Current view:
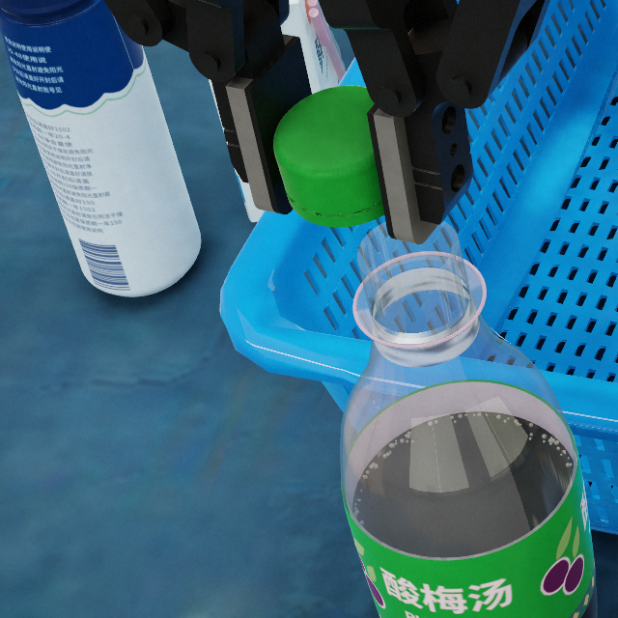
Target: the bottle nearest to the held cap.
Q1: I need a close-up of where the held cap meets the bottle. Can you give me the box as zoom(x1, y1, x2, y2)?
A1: zoom(160, 70, 490, 400)
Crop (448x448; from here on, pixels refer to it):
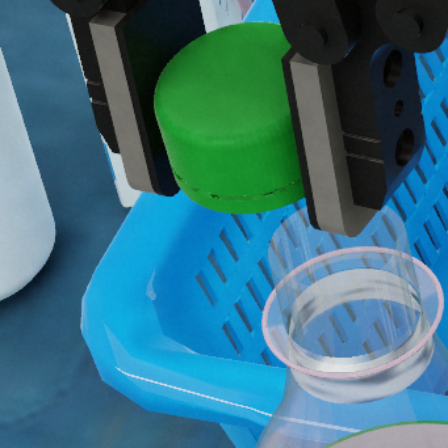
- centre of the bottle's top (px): (336, 244)
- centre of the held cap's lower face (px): (260, 149)
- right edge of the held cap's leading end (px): (348, 125)
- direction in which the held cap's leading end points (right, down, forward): [0.23, 0.66, 0.71]
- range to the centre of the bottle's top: 59.6 cm
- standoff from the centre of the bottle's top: 31.3 mm
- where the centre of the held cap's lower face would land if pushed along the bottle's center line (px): (293, 280)
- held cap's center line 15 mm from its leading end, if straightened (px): (244, 82)
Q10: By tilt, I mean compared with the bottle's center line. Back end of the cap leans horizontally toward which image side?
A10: Left
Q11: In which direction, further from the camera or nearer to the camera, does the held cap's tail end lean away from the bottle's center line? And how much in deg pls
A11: nearer, 2.1 degrees
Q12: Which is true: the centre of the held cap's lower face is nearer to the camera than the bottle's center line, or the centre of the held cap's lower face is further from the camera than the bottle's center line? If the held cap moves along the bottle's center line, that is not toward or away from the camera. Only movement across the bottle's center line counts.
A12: nearer
